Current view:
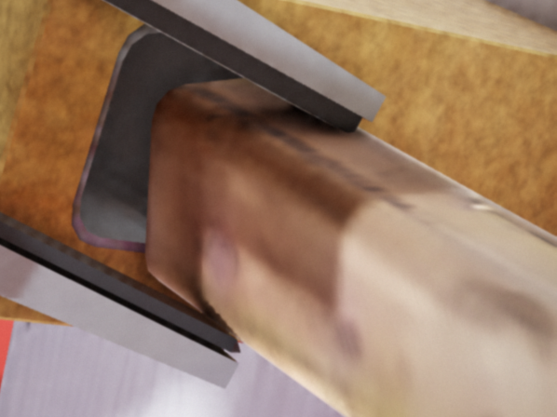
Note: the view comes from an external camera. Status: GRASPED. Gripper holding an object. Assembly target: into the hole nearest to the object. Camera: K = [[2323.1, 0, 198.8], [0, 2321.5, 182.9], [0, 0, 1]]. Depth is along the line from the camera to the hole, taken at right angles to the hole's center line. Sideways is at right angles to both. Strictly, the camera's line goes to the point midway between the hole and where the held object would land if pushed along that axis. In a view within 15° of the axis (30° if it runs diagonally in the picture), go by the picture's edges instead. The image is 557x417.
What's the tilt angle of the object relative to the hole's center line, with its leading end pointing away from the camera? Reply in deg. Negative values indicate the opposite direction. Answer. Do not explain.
3.5
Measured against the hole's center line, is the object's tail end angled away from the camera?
no
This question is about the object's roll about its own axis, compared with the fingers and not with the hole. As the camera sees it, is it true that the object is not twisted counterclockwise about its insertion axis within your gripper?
No
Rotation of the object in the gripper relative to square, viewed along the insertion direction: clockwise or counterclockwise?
Counterclockwise
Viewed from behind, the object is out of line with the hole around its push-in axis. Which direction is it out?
Counterclockwise
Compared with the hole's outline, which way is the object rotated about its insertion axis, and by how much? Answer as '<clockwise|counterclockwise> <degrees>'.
counterclockwise 15.2
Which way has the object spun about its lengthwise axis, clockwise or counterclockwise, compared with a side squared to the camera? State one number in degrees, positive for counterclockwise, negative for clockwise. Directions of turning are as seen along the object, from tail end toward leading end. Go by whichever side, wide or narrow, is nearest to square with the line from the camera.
33.7
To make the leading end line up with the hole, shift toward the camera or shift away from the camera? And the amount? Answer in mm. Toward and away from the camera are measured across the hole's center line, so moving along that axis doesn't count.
toward, 10 mm
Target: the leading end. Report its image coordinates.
[210, 176]
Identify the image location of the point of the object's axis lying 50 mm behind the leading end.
[397, 293]
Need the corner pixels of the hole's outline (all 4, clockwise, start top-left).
[133, 26], [260, 51], [198, 250], [70, 233]
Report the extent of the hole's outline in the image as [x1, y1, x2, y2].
[70, 26, 260, 250]
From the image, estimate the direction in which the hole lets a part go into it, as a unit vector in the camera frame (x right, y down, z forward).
[-0.53, -0.34, 0.78]
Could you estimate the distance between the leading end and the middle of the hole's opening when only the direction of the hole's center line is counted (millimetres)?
1 mm
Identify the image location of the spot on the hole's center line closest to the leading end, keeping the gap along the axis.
[171, 144]
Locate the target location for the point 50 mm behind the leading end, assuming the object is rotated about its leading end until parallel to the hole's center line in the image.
[411, 302]
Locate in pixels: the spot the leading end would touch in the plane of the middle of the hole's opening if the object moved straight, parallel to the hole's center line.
[205, 173]
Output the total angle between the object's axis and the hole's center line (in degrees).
3.5 degrees
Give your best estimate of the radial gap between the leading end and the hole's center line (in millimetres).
10 mm
